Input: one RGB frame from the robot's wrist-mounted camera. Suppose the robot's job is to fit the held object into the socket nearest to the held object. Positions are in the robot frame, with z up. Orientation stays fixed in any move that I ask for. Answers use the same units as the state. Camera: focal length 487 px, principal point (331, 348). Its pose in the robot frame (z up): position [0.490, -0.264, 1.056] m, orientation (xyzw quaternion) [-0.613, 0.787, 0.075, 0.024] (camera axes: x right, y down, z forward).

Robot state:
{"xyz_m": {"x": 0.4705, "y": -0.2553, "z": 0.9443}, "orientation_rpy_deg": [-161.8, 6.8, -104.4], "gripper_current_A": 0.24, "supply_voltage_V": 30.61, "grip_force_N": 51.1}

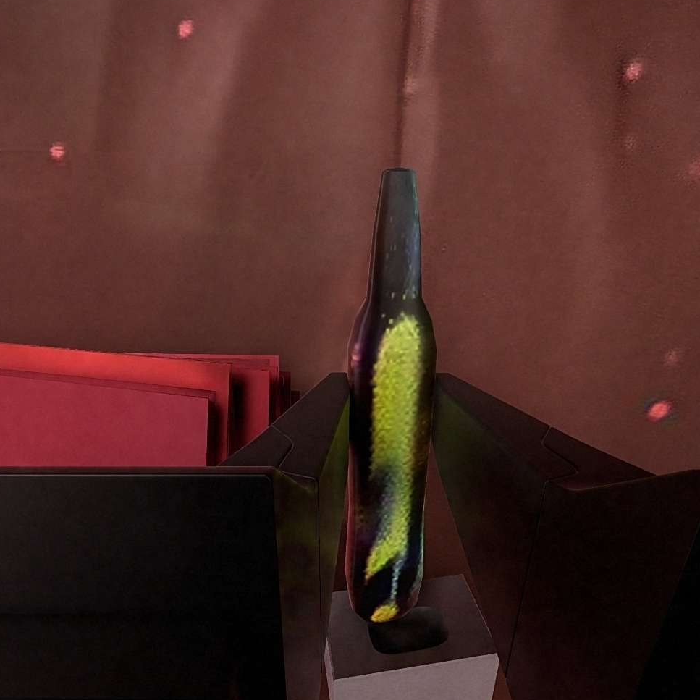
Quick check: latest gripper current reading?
0.24 A

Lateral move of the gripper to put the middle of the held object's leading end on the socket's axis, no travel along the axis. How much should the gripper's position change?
{"x": -0.0021, "y": -0.0067, "z": 0.0004}
